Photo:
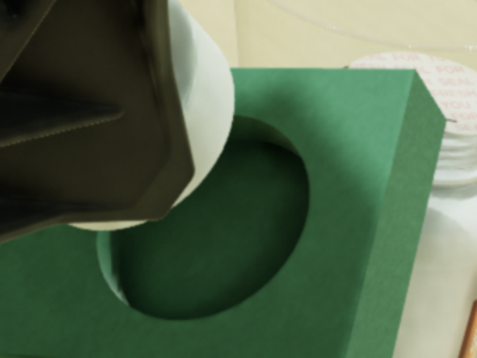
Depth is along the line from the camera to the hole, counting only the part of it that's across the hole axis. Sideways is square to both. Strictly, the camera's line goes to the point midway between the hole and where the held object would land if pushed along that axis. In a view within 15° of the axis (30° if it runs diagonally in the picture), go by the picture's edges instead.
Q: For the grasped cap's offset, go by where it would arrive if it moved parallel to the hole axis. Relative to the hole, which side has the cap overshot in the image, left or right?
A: Right

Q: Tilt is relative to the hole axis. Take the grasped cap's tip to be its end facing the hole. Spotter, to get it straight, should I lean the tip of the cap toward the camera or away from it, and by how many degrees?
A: Toward the camera, 4°

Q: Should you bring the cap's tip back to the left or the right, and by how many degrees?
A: The left, 2°
